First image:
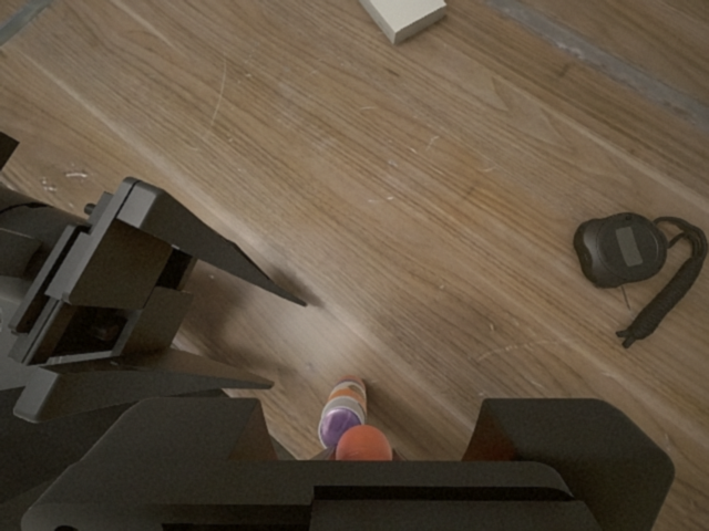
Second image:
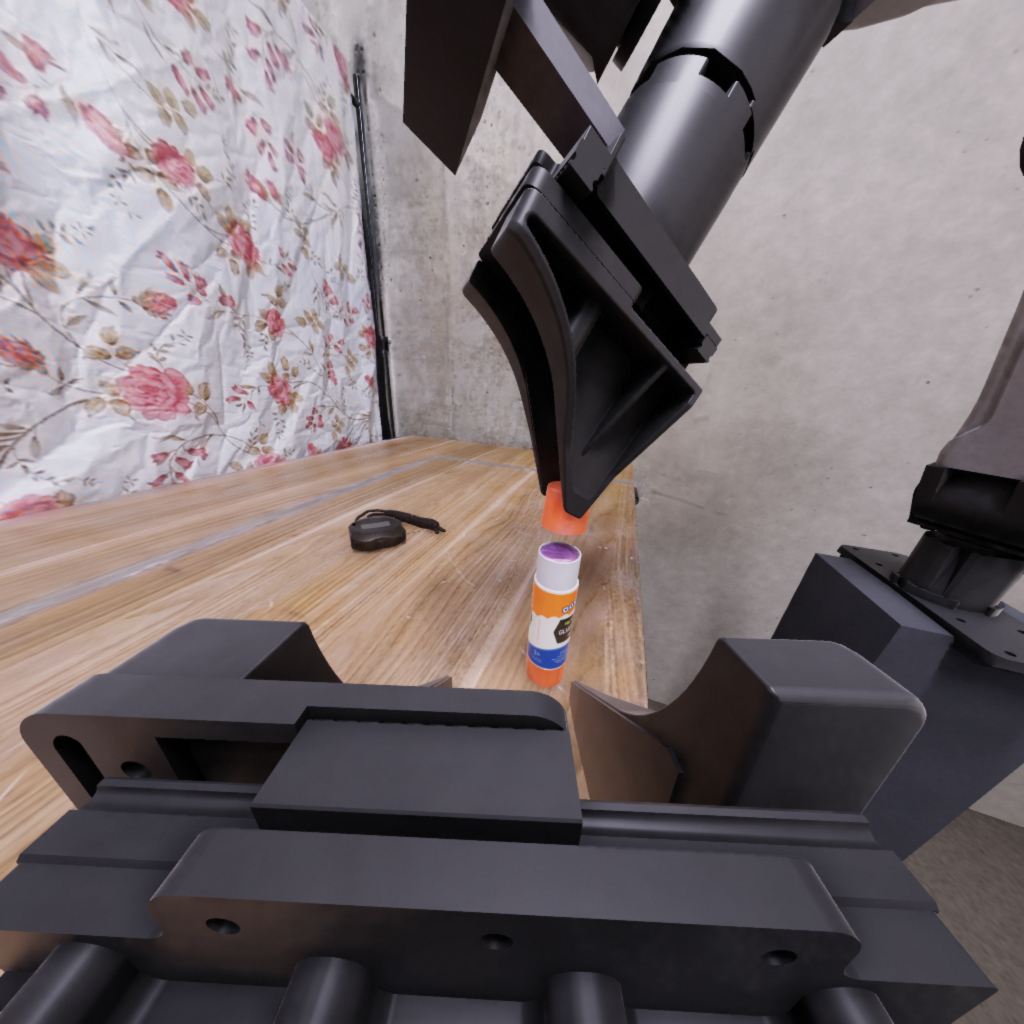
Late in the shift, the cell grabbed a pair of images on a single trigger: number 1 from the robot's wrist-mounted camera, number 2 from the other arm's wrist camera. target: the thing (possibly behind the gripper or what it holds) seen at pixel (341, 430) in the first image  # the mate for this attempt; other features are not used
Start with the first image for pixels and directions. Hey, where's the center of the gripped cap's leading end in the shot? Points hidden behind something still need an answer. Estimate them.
(363, 453)
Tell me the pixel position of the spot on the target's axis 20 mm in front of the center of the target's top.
(338, 445)
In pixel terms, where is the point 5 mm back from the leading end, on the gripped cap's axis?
(363, 458)
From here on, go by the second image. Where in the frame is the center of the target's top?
(559, 551)
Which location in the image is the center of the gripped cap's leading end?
(562, 526)
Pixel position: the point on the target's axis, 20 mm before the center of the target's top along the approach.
(563, 520)
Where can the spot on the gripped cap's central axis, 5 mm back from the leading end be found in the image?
(564, 518)
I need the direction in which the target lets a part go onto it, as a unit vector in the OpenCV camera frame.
[-0.05, 0.92, 0.39]
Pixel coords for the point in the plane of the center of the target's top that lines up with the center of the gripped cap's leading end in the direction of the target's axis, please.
(561, 540)
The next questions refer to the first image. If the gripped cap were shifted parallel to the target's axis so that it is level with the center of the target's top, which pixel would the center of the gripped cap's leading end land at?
(363, 445)
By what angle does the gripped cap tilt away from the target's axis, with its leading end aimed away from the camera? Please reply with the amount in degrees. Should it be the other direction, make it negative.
-4
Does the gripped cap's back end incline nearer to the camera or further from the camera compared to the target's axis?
further
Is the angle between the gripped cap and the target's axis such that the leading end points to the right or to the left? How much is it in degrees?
left, 1°
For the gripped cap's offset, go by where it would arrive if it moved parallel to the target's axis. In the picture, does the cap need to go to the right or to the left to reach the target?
It needs to go to the left.
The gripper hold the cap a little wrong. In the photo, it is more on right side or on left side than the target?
Right side
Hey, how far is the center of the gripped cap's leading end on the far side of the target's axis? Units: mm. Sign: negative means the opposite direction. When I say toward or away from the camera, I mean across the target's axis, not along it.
5.8
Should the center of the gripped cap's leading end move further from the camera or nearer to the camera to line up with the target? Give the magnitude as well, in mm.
nearer, 5.8 mm
